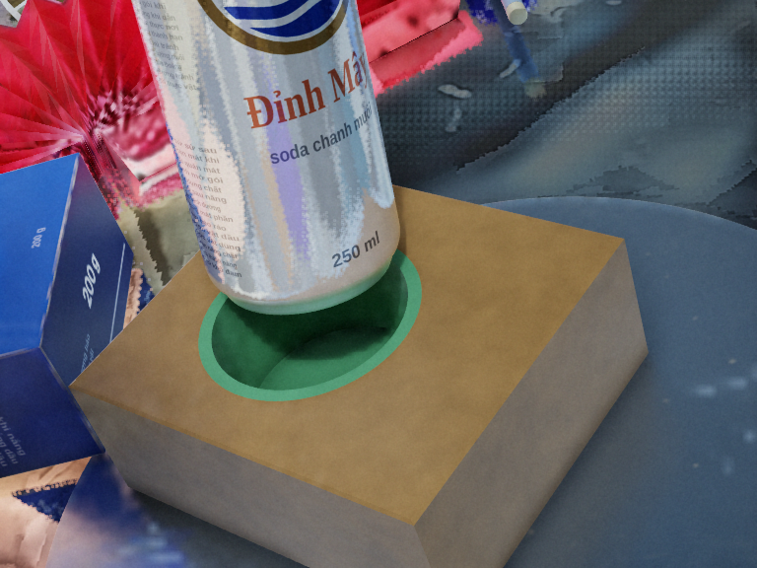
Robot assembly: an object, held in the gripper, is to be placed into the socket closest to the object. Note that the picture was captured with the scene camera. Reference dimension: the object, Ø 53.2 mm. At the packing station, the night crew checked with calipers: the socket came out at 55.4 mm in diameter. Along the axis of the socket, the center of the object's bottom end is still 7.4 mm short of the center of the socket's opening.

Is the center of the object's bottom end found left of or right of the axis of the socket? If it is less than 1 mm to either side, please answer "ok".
Right
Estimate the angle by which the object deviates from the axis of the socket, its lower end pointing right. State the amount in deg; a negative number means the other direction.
-8
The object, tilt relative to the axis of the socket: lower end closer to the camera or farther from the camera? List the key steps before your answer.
If it were straight, the object would be seen about 52° from end-on
It's seen about 61° from end-on
Its back end leans 61 - 52 = 9° farther from the camera, so its lower end points closer to the camera
=> Closer
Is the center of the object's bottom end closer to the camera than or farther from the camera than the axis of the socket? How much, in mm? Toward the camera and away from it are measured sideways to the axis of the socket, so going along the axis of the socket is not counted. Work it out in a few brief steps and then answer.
Lower end at (308, 269), socket at (308, 313)
Gap along the axis ≈ 7.4 mm
Pushed straight in, it lands at (316, 289)
Its miss has a component of 19.6 px farther from the camera
Scale that way ≈ 2.35 px/mm
Offset = 19.6 / 2.35 = 8.3 mm
=> 8.3 mm farther
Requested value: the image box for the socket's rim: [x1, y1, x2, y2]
[211, 244, 407, 390]
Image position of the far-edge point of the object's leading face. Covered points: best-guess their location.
(290, 233)
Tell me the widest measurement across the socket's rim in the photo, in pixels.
205
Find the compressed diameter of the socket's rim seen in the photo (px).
132
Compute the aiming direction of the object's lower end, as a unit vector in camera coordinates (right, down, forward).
[0.18, 0.85, 0.50]
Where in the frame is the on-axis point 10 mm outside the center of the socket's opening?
(297, 287)
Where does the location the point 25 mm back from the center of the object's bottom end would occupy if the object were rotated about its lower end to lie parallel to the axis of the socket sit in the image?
(279, 200)
